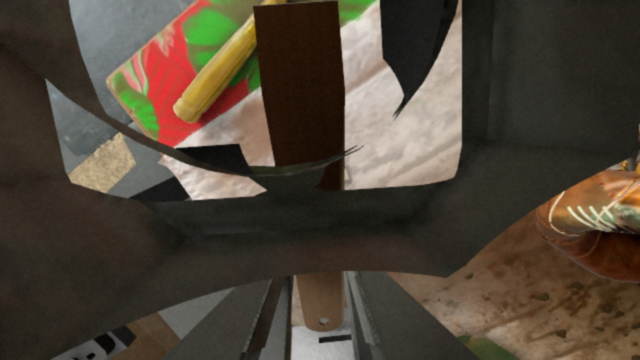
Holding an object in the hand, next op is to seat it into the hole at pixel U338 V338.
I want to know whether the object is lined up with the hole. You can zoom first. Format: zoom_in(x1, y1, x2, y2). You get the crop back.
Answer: zoom_in(240, 210, 390, 360)
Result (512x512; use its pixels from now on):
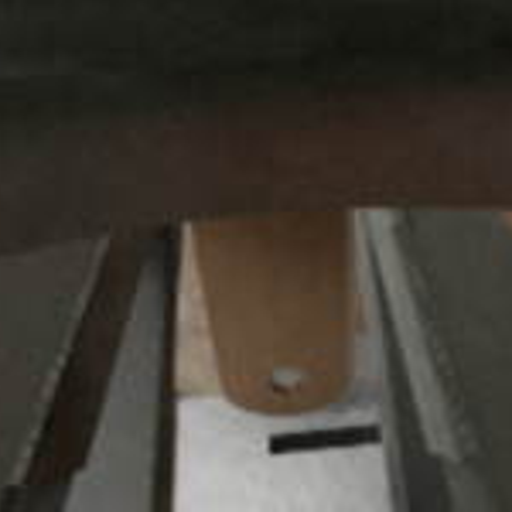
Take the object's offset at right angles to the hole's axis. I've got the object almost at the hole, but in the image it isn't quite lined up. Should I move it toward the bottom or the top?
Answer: bottom
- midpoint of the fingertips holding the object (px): (262, 89)
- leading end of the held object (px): (290, 412)
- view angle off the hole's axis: 18°
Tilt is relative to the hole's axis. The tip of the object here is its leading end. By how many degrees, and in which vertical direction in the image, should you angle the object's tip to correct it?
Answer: 7° up
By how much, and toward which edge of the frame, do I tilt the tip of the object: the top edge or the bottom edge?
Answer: 7° toward the top edge
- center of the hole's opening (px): (337, 437)
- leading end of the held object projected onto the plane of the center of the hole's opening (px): (292, 415)
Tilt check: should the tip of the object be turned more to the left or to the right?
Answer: right
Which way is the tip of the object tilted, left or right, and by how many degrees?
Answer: Left, 10 degrees
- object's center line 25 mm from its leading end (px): (284, 341)
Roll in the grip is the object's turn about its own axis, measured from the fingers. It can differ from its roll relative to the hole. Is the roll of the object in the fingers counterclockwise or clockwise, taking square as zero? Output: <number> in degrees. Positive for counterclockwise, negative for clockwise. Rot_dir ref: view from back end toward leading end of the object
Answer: 0
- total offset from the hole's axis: 0.9 cm
